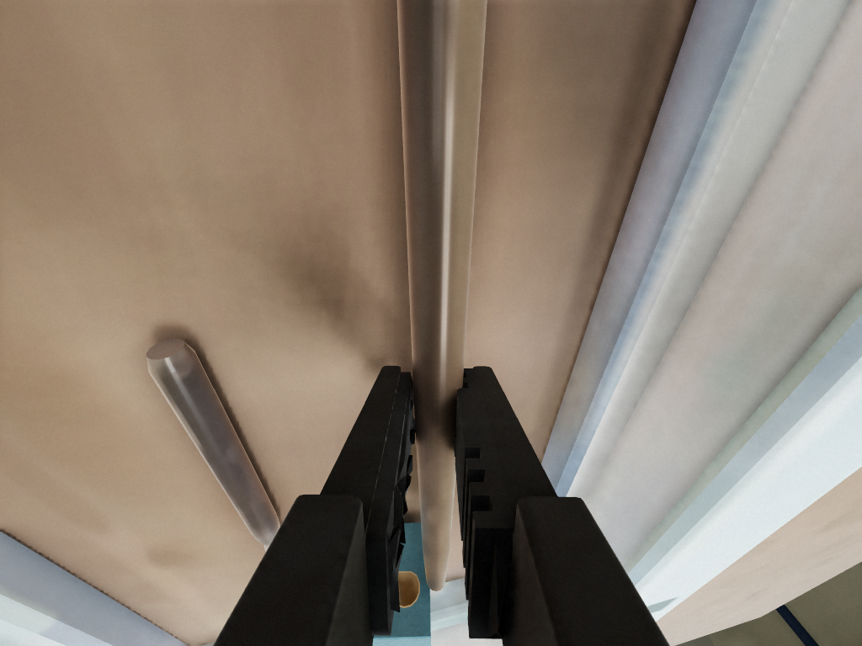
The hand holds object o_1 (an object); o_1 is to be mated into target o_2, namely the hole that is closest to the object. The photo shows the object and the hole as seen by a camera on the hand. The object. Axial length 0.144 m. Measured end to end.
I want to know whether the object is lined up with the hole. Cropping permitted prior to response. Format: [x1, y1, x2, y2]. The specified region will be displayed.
[360, 506, 500, 646]
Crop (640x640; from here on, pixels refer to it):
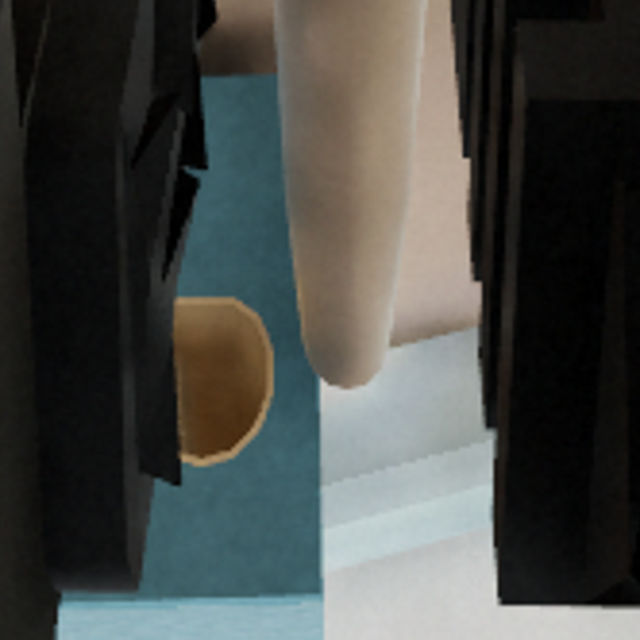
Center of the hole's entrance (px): (202, 374)
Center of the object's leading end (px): (345, 346)
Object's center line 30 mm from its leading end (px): (347, 101)
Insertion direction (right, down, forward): [0.00, 0.81, 0.59]
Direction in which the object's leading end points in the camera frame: [0.00, 0.85, 0.52]
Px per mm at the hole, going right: 14.9
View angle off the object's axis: 22°
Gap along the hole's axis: 4.0 mm
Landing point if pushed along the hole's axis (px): (345, 368)
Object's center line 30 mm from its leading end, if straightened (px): (348, 146)
